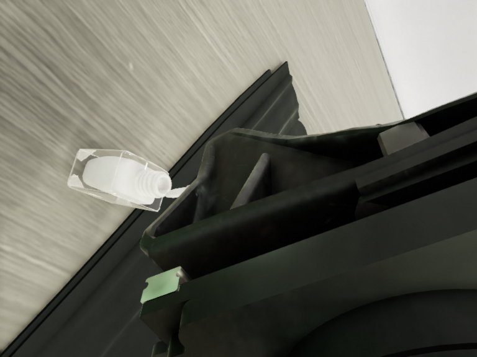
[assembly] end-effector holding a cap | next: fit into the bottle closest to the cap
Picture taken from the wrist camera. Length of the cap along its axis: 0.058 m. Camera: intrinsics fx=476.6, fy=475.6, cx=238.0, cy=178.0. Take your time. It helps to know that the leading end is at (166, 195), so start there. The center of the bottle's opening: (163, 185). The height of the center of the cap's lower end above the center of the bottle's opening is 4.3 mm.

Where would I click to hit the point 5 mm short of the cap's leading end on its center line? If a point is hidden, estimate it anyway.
(176, 193)

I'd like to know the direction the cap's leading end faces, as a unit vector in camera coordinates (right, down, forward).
[-0.84, 0.18, 0.52]

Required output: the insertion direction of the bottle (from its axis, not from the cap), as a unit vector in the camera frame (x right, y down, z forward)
[-0.82, -0.08, 0.57]

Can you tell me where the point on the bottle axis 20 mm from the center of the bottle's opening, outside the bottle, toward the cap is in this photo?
(199, 189)

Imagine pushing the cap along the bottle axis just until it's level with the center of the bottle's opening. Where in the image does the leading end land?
(159, 194)

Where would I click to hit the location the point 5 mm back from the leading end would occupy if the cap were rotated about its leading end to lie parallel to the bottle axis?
(175, 196)

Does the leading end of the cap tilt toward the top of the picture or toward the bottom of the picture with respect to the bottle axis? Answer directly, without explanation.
Down

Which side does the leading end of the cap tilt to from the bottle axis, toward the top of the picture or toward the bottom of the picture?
Down

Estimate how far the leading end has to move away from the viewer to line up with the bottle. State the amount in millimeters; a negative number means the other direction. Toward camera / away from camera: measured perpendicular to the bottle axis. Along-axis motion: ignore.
2

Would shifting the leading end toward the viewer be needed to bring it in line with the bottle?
No
